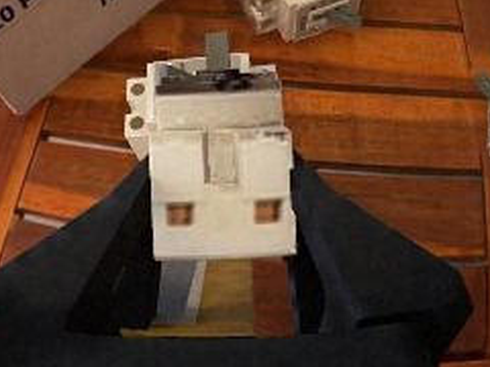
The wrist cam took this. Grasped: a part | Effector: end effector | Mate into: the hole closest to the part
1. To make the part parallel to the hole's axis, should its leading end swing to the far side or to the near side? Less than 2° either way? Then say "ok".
near side
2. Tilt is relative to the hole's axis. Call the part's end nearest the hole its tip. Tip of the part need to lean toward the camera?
Yes
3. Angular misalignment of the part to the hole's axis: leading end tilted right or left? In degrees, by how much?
1° right
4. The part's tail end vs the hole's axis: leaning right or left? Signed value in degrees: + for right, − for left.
-1
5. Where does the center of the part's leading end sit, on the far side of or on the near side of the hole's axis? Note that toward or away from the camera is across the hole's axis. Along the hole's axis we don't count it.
near side
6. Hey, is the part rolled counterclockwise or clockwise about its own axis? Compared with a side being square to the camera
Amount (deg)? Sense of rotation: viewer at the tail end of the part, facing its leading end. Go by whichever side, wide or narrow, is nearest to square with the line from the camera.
1° clockwise
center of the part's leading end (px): [227, 220]
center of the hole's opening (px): [146, 273]
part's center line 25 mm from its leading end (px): [223, 147]
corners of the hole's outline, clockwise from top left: [56, 306], [123, 247], [206, 248], [183, 313]
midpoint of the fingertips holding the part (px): [221, 163]
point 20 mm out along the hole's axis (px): [143, 220]
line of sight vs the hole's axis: 74°
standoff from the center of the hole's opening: 20.8 mm
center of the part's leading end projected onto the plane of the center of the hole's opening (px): [229, 278]
